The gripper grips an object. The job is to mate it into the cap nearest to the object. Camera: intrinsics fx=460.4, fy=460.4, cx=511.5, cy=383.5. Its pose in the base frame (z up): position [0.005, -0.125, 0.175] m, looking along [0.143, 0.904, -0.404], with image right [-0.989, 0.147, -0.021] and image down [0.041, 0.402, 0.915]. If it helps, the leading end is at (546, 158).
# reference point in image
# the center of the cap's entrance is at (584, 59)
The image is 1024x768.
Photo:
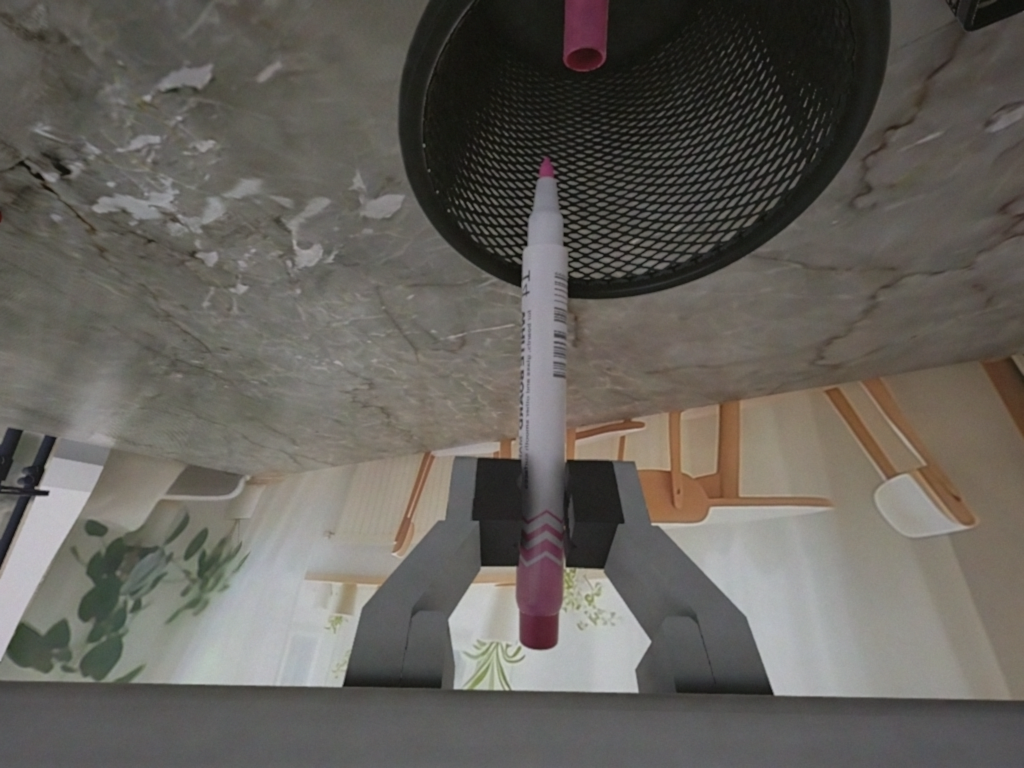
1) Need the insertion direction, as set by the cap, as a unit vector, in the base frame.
[-0.08, -0.48, -0.87]

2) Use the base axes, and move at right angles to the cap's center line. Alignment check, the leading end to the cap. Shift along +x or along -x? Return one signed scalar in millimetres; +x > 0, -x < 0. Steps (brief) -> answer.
Move right ≈ 8.5 mm, along [-1.00, 0.08, 0.05]
Move farther from the camera ≈ 7.9 mm, along [0.04, 0.87, -0.48]
x: 8.5 × -1.0 + 7.9 × 0.04 = -8.2 mm
=> -8.2

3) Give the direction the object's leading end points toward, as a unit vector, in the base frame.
[-0.05, -0.30, -0.95]

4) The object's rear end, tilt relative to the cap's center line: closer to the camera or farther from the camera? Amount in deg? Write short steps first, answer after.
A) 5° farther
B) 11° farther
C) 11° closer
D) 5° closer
If it were straight, the object would be seen about 69° from end-on
It's seen about 58° from end-on
Its rear end leans 69 - 58 = 11° closer to the camera, so its leading end points farther from the camera
=> C

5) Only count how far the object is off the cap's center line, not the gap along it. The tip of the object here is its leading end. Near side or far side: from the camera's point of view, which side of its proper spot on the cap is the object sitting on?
Near side

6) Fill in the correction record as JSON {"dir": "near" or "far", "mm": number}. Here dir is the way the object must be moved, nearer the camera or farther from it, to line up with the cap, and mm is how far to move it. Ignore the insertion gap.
{"dir": "far", "mm": 7.9}

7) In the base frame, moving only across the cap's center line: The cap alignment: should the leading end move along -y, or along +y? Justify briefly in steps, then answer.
Move right ≈ 8.5 mm, along [-1.00, 0.08, 0.05]
Move farther from the camera ≈ 7.9 mm, along [0.04, 0.87, -0.48]
y: 8.5 × 0.08 + 7.9 × 0.87 = 7.6 mm
=> +y
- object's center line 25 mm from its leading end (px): (545, 255)
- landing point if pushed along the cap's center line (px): (551, 40)
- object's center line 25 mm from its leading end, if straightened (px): (543, 261)
